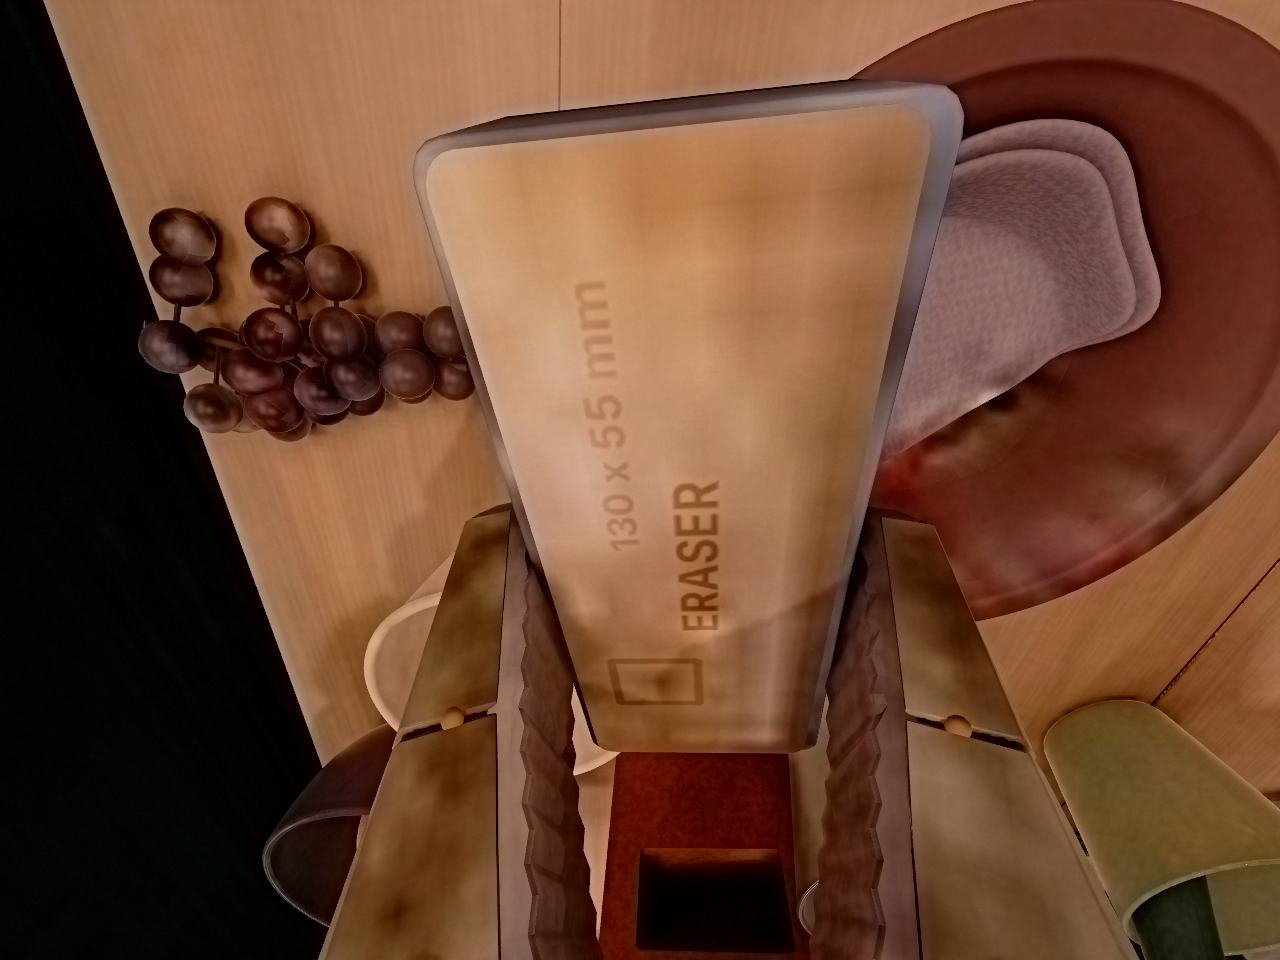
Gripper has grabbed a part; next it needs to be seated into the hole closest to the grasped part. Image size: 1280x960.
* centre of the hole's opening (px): (711, 896)
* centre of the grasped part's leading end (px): (700, 696)
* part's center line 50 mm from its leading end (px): (695, 569)
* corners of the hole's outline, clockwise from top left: (640, 847), (779, 848), (796, 953), (635, 949)
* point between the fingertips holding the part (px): (692, 527)
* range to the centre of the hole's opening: 27.0 cm
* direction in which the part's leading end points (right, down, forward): [0.09, 0.79, 0.61]
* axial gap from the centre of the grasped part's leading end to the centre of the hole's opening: 127.8 mm
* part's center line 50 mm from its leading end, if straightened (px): (692, 547)
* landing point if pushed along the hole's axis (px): (712, 914)

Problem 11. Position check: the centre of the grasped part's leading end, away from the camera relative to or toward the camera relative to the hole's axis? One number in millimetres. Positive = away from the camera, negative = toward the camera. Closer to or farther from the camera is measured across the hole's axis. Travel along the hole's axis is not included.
-5.9

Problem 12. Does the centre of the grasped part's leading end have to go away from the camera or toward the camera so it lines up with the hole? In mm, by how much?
away, 5.9 mm

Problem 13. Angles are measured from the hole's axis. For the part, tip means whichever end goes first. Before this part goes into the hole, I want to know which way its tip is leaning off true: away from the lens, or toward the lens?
Away from the lens

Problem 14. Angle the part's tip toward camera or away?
toward

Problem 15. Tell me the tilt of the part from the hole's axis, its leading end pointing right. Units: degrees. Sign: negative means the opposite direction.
0

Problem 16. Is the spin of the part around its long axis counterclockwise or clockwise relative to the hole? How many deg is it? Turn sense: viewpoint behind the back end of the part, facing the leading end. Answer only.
clockwise, 1°
